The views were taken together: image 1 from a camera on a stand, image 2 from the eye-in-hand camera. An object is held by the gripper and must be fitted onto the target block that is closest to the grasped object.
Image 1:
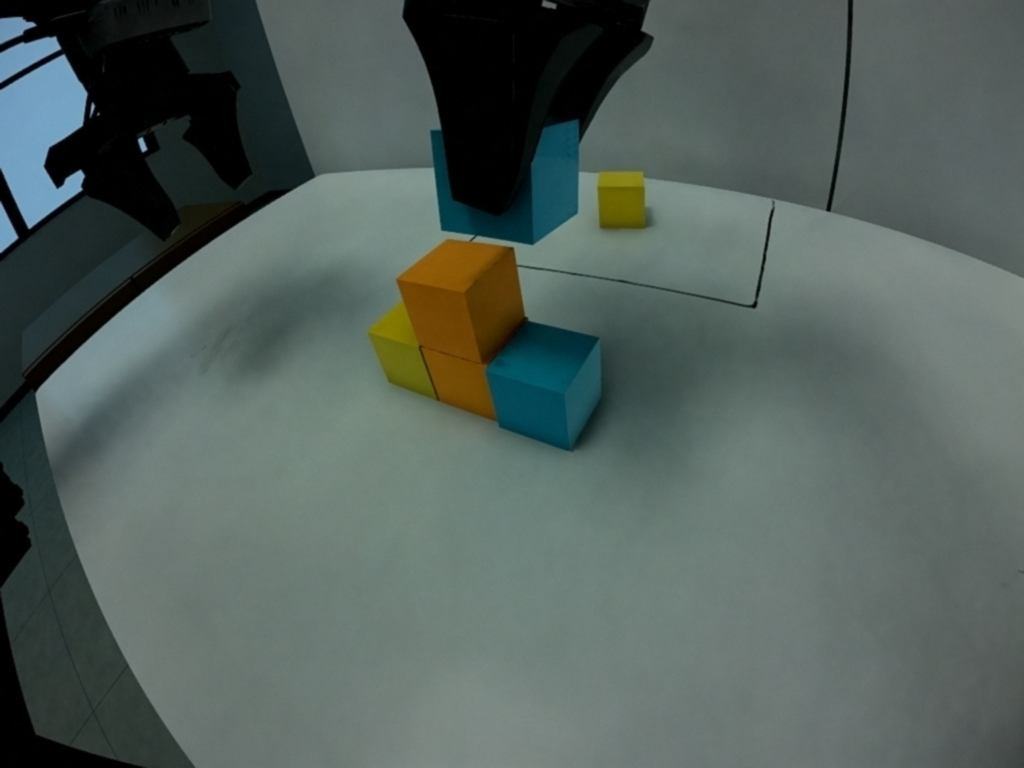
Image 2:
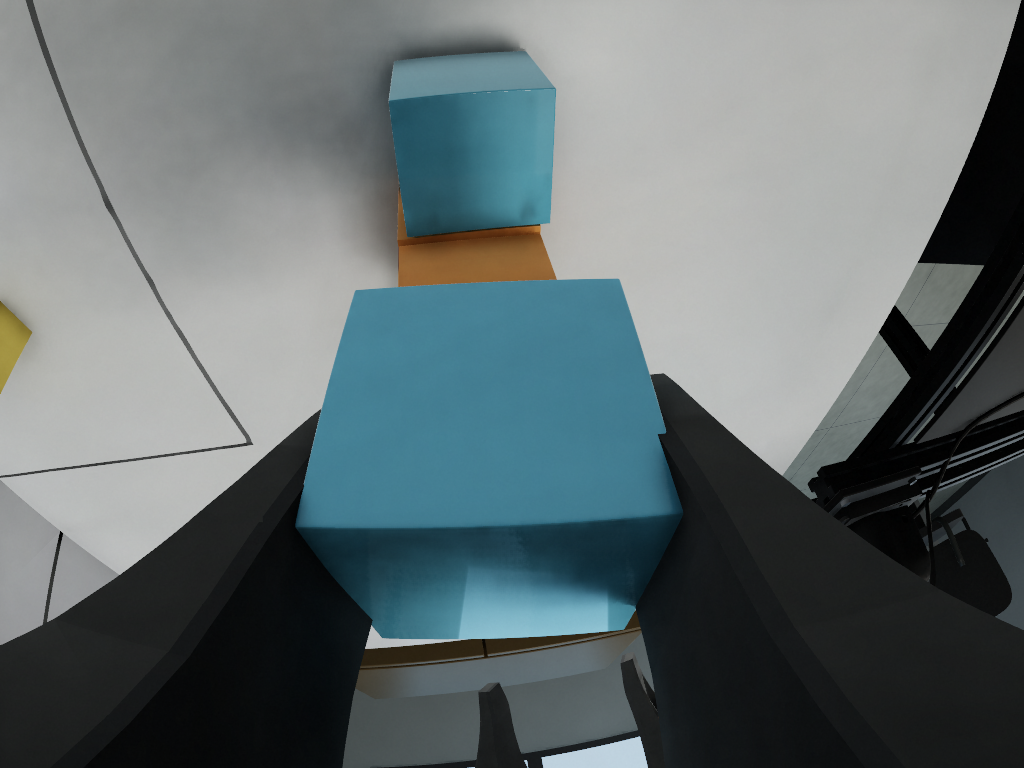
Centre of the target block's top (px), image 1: (543, 353)
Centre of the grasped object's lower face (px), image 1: (511, 220)
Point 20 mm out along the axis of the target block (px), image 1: (538, 318)
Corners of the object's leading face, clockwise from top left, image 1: (440, 230), (495, 201), (578, 213), (533, 245)
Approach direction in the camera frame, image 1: [0.15, 0.71, 0.68]
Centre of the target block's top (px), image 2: (476, 165)
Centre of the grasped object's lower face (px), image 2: (492, 375)
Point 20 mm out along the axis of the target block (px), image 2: (485, 203)
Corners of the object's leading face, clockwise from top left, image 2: (354, 289), (619, 277), (595, 440), (399, 448)
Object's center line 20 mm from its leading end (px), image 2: (494, 472)
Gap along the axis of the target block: 63.3 mm
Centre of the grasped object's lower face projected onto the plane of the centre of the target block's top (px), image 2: (460, 196)
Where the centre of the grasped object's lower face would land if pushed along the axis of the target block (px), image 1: (531, 343)
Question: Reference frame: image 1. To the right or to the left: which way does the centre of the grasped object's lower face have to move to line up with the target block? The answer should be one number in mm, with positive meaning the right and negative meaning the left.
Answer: 4.9
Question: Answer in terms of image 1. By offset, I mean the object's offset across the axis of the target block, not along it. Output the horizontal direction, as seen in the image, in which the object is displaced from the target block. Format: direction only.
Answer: left
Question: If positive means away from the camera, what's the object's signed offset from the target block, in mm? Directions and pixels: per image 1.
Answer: +8.5 mm
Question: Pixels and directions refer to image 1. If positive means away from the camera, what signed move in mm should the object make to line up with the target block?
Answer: -8.5 mm
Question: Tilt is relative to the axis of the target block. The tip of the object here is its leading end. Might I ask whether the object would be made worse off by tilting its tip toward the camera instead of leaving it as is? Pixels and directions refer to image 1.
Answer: Yes
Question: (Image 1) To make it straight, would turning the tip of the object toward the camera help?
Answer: No
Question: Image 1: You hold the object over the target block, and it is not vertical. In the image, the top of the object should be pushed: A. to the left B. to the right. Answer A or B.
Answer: A
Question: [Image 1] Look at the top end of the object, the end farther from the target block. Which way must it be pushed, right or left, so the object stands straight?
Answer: Left
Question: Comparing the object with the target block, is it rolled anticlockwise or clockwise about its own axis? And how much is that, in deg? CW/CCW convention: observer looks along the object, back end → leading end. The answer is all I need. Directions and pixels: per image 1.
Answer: 1° anticlockwise
